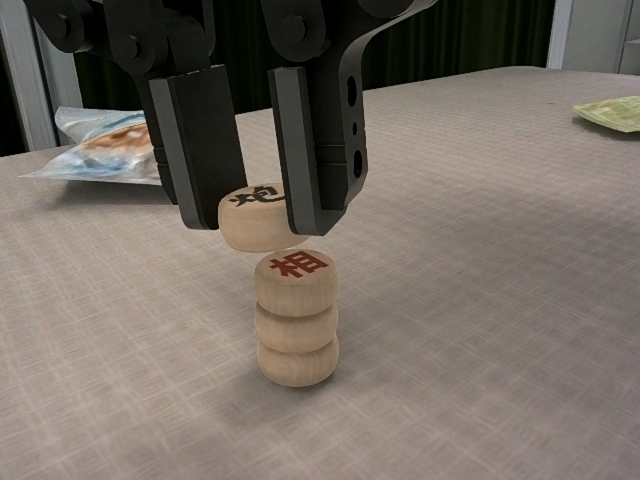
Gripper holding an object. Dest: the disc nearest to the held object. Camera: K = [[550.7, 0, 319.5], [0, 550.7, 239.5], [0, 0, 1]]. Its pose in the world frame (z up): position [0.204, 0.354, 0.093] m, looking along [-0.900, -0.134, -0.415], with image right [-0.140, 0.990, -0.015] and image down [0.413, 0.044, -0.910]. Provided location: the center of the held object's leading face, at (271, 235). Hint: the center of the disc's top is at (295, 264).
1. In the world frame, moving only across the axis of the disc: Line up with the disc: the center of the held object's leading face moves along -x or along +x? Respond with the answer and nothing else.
-x
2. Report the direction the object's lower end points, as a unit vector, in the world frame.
[0.01, 0.10, -0.99]
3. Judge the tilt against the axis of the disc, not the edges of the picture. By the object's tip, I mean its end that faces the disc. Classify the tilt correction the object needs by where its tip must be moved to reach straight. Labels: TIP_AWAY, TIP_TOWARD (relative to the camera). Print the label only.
TIP_AWAY
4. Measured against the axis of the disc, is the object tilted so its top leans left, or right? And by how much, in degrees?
left, 5 deg
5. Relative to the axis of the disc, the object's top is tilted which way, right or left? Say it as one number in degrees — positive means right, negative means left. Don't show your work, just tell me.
-5
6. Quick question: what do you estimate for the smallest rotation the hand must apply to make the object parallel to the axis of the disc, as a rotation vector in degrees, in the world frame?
[-6, 1, 0]
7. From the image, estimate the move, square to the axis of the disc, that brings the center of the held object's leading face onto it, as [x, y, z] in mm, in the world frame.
[-12.7, 3.5, 0.0]
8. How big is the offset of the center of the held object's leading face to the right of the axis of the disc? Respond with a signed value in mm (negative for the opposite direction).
-6
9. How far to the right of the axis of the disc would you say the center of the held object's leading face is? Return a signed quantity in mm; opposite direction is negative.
-6
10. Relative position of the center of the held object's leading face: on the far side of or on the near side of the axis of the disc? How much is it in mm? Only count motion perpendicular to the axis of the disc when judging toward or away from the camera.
near side, 12 mm
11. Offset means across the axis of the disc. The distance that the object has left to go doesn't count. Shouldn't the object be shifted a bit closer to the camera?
No
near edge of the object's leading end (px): (270, 254)
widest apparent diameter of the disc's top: 82 px
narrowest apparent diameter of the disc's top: 37 px
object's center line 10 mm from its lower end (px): (265, 198)
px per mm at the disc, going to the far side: 1.6
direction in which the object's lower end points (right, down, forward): [0.11, 0.92, 0.39]
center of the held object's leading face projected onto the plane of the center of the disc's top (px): (274, 285)
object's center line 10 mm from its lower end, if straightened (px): (269, 198)
